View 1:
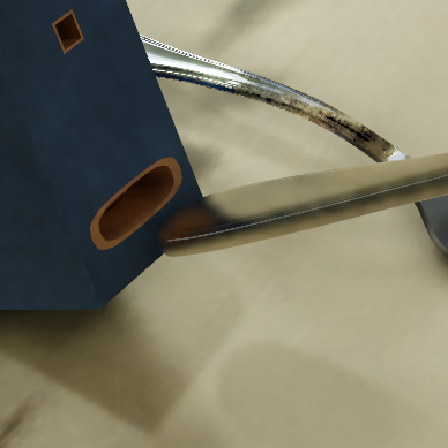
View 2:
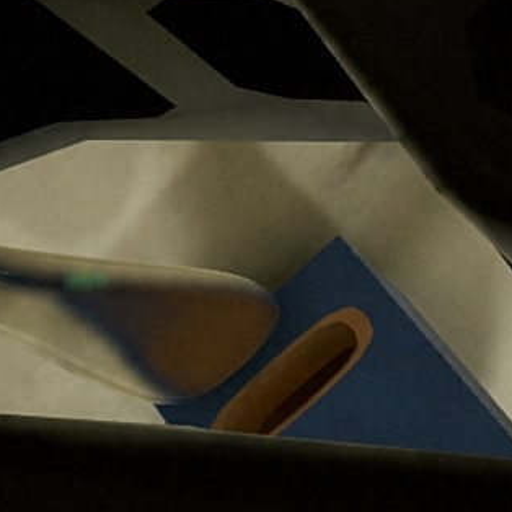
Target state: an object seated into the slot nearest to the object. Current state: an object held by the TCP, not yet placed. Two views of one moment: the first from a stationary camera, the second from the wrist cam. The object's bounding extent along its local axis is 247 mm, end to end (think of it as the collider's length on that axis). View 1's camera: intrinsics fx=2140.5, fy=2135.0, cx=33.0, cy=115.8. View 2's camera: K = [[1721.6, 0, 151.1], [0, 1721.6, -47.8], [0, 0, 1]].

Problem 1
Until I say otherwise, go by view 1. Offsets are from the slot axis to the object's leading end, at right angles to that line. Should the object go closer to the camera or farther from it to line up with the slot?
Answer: Closer

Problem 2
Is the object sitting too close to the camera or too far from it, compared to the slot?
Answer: Too far

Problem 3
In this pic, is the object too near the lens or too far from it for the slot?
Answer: Too far

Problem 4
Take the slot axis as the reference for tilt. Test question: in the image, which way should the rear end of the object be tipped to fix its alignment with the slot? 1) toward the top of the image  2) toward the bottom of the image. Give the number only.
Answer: 2

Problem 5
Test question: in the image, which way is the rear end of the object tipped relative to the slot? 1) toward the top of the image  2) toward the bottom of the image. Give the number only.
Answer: 1

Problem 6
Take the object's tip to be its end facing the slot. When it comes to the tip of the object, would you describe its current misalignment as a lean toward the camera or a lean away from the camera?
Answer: Toward

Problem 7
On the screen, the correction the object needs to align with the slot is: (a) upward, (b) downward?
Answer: (a) upward
